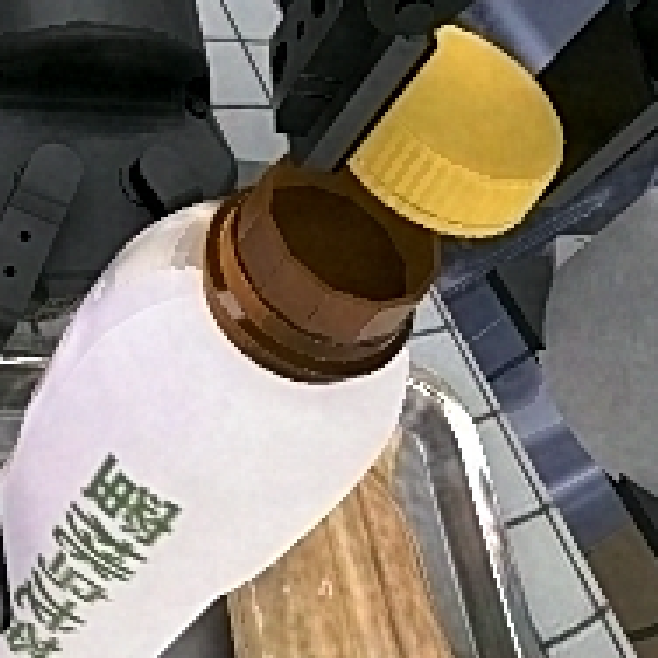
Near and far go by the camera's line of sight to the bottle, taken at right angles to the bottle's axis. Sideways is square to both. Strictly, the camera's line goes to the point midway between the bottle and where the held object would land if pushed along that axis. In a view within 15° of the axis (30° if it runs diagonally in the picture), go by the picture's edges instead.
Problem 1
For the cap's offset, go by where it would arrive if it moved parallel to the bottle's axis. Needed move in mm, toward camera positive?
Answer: 16.8 mm
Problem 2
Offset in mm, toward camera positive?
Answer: -16.8 mm
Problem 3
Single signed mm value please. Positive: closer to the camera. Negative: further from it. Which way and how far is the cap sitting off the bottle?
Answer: -16.8
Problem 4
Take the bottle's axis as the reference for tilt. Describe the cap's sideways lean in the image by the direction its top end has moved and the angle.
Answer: Left, 3.6°
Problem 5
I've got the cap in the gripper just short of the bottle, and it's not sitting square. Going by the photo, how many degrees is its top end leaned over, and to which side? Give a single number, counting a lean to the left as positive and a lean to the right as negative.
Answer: 3.6°
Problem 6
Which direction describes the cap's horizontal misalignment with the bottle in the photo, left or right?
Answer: Right
